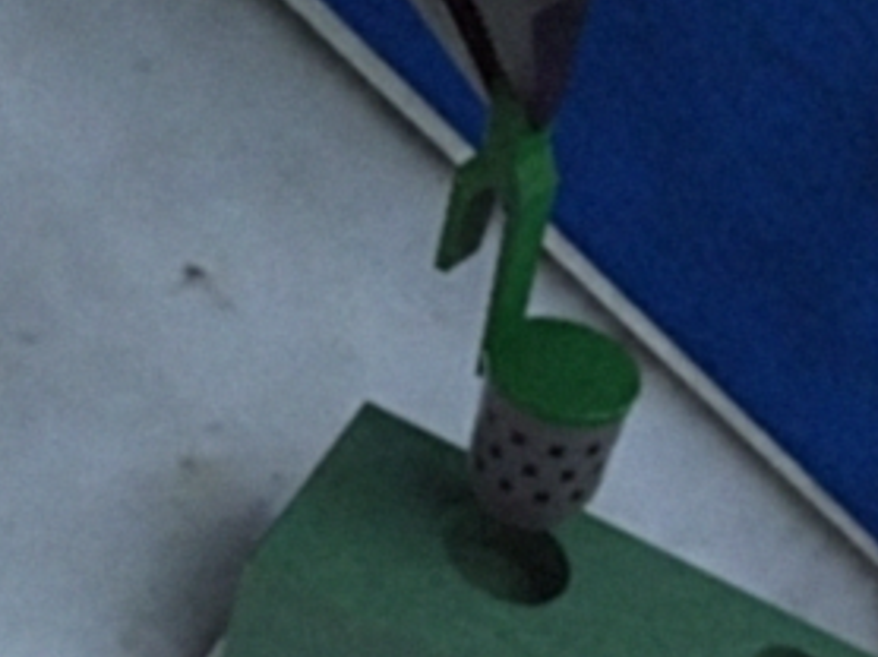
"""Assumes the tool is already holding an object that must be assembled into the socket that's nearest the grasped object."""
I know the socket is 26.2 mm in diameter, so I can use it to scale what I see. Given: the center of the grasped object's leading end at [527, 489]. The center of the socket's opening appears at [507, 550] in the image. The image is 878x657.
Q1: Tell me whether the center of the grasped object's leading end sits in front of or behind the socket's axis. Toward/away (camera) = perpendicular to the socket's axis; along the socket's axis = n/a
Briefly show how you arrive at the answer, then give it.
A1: Leading end at [527, 489], socket at [507, 550]
Gap along the axis ≈ 9.8 mm
Pushed straight in, it lands at [506, 526]
Its miss has a component of 20.6 px away from the viewer
Scale that way ≈ 3.3 px/mm
Offset = 20.6 / 3.3 = 6.2 mm
Final answer: Behind

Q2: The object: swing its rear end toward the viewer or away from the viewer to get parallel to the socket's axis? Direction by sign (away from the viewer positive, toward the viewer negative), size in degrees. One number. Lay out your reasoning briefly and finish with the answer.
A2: If it were straight, the object would be seen about 56° from end-on
It's seen about 47° from end-on
Its rear end leans 56 - 47 = 9° toward the viewer, so its leading end points away from the viewer
Final answer: 9

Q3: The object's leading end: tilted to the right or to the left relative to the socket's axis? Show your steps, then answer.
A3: Leading end at [527, 489]
50 mm back along its center line: [606, 221]
If it were straight, that would be at [673, 229]
The difference has a component of 60.3 px to the left
At about 7.36 px/mm, that's 60.3 / 7.36 = 8.2 mm
Its rear end leans asin(8.2 / 50) = 9° that way, so its leading end points to the right
Final answer: Right

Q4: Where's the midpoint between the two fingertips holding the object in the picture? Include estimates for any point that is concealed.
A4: [533, 123]

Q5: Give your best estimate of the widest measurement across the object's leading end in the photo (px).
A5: 115

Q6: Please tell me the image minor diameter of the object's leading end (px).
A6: 79
